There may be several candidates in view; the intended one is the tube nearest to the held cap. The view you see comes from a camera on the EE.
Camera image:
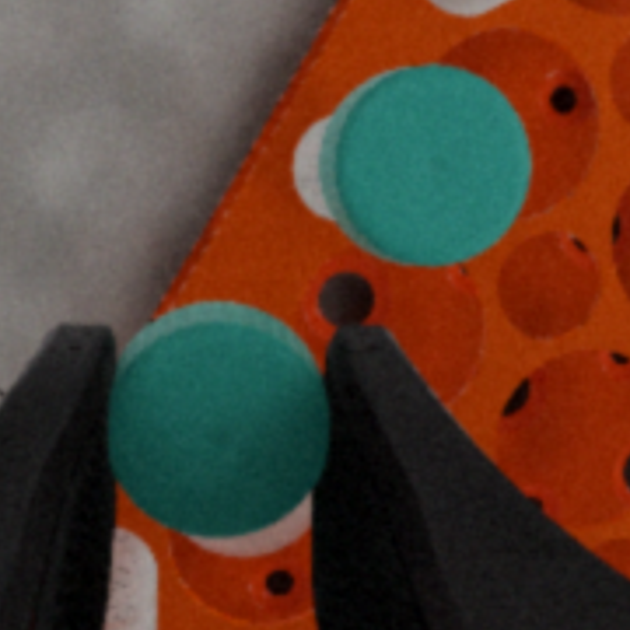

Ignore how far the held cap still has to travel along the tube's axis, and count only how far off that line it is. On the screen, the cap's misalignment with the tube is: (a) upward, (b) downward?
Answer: (a) upward
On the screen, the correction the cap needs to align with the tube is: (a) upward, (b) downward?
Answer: (b) downward
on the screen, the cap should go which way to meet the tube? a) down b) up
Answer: a
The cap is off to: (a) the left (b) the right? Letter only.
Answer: a
